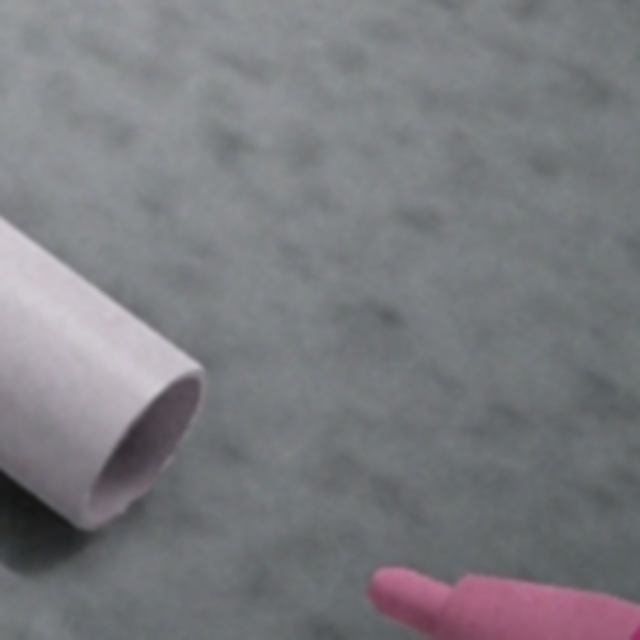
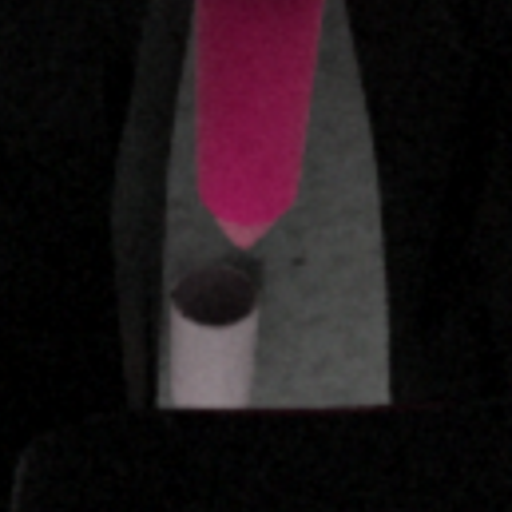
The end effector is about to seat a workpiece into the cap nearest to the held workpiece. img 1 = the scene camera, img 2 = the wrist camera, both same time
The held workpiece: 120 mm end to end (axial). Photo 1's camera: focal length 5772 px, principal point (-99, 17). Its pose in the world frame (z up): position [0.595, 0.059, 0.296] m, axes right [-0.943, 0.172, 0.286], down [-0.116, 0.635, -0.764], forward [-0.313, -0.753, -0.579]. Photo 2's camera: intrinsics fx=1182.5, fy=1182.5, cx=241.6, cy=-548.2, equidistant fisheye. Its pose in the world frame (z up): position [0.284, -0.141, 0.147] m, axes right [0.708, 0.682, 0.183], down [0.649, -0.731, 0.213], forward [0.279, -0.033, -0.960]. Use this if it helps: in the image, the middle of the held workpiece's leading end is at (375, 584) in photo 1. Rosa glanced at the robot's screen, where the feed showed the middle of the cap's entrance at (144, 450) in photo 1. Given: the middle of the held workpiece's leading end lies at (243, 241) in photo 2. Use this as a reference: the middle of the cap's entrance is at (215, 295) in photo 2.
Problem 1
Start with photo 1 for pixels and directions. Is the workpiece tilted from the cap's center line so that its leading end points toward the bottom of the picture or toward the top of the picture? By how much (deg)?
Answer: down, 13°
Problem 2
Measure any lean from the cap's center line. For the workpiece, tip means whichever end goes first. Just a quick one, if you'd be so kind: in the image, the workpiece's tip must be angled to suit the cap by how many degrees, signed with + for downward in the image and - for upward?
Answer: -13°
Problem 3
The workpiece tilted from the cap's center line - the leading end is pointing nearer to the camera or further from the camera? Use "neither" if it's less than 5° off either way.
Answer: further
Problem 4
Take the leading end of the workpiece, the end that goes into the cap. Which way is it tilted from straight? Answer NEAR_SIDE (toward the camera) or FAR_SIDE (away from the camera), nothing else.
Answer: FAR_SIDE
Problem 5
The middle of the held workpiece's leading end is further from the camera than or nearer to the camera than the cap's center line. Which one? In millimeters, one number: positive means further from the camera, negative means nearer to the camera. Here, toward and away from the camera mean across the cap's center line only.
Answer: -6
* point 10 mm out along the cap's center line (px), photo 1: (241, 522)
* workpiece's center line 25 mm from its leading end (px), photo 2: (248, 176)
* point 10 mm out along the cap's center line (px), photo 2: (216, 264)
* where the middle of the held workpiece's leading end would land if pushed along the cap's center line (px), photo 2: (238, 317)
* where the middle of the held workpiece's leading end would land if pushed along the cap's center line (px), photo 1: (144, 412)
